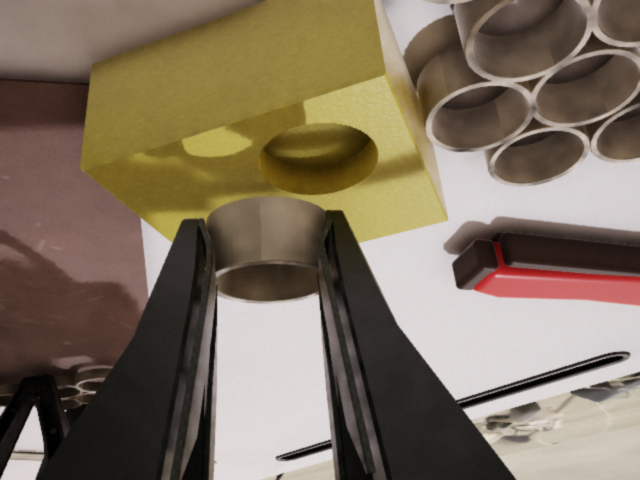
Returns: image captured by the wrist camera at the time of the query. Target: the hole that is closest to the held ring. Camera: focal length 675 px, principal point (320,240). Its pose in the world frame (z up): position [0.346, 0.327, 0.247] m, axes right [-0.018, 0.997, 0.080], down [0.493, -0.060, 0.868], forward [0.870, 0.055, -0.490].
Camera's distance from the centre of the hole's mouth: 14.8 cm
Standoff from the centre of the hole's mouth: 0.0149 m
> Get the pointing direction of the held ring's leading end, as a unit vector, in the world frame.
[-0.11, 0.03, -0.99]
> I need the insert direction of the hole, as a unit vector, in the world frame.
[0.00, 0.00, -1.00]
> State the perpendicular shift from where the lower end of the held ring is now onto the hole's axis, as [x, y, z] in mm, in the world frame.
[-0.3, 11.4, 0.0]
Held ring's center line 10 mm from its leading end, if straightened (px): (270,267)
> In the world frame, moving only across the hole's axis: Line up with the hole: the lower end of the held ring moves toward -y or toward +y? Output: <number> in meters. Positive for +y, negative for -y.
+0.0114
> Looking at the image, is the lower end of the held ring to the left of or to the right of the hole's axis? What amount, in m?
Left, 0.0114 m
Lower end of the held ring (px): (268,224)
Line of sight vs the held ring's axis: 66 degrees
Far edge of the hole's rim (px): (318,194)
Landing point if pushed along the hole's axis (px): (265,165)
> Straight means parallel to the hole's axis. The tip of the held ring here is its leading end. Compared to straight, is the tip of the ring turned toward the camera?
Yes
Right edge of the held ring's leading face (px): (330,221)
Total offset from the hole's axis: 0.0114 m
